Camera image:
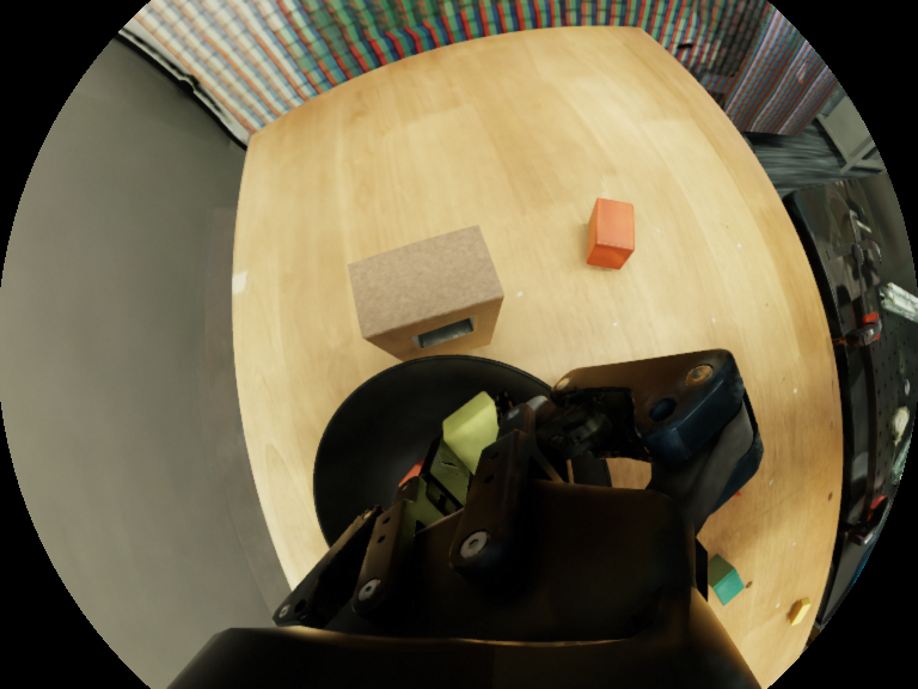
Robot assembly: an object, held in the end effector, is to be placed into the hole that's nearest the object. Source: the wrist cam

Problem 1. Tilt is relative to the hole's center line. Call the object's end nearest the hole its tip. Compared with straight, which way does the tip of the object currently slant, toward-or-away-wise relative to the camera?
Toward the camera

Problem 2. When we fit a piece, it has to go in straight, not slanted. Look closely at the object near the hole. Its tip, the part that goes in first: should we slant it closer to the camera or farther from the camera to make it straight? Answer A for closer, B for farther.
B

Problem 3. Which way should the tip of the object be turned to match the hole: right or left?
Right

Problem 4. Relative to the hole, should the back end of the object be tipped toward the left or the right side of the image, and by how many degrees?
Toward the left side, 24 degrees

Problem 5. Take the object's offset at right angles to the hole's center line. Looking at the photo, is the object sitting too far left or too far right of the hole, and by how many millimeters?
Too far left, 1.5 mm
